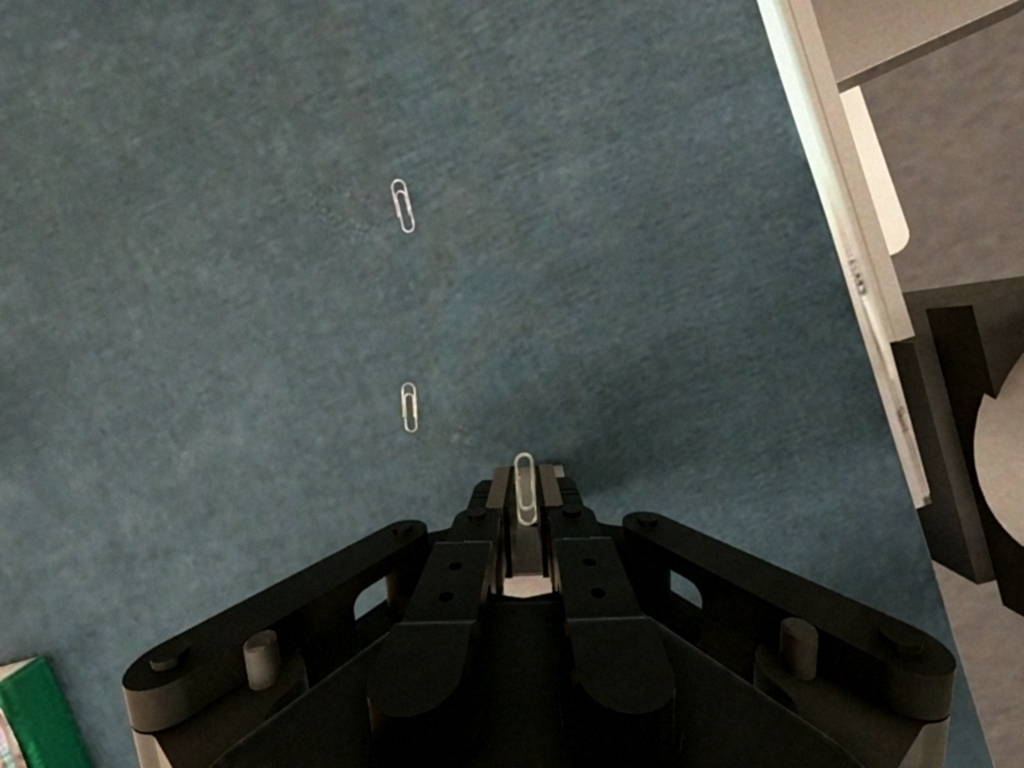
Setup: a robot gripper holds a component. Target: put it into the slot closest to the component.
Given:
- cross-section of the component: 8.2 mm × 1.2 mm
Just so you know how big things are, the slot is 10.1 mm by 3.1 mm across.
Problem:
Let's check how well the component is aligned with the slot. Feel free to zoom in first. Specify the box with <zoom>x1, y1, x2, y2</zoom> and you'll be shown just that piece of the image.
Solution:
<zoom>480, 440, 590, 550</zoom>
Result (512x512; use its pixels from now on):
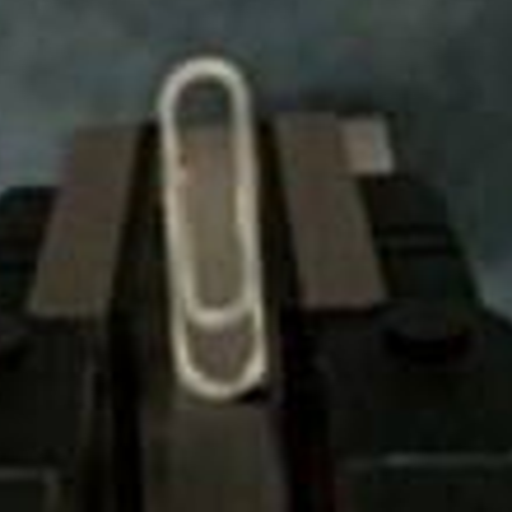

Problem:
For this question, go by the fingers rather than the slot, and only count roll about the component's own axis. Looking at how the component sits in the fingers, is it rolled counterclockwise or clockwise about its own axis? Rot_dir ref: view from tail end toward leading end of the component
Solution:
Counterclockwise

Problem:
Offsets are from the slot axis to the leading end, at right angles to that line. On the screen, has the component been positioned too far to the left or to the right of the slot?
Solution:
It has been positioned too far to the left.

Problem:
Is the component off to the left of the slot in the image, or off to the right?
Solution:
It's off to the left.

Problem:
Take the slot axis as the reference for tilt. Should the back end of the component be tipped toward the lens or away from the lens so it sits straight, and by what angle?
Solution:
Away from the lens, 5°

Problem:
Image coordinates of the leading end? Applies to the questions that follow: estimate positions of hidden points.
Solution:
x=224, y=394

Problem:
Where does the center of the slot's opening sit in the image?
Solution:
x=299, y=393

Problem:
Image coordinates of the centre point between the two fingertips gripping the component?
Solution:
x=214, y=272

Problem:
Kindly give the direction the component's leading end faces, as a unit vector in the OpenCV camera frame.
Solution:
[0.05, 0.98, 0.17]

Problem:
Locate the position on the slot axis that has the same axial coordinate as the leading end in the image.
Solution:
x=297, y=377

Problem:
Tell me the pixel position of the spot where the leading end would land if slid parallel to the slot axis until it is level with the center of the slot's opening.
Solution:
x=225, y=410
